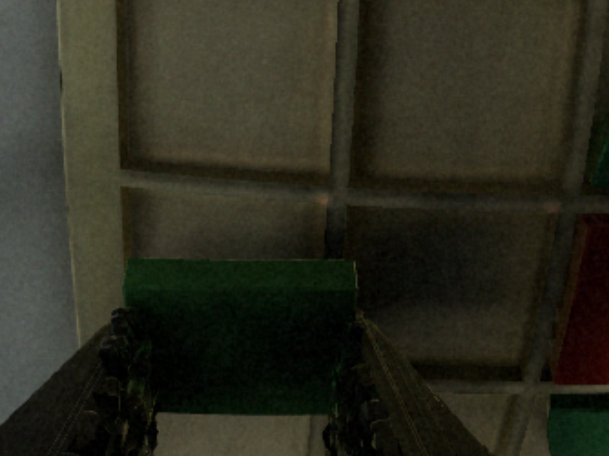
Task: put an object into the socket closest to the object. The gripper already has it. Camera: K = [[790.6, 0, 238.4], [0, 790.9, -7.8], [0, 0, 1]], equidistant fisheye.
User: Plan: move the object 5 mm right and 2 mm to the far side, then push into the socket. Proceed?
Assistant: No. That move goes the wrong way. Tilt the object's rear end 12° left and 13° to the near side, pivoting on its leading end. Move the object 5 mm left and 2 mm to the far side. Then push it straight in.

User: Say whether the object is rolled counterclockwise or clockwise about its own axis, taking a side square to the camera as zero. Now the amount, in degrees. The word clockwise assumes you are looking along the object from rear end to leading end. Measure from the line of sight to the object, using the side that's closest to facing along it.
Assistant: 3° counterclockwise

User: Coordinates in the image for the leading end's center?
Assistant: (243, 329)

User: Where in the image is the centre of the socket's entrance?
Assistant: (220, 284)

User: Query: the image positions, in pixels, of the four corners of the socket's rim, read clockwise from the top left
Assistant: (118, 183), (328, 203), (316, 374), (128, 350)

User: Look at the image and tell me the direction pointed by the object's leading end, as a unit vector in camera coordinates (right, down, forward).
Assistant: [0.04, -0.45, 0.89]

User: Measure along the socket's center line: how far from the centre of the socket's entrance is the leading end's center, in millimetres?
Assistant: 10 mm

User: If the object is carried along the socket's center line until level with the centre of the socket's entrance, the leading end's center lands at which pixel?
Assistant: (256, 287)
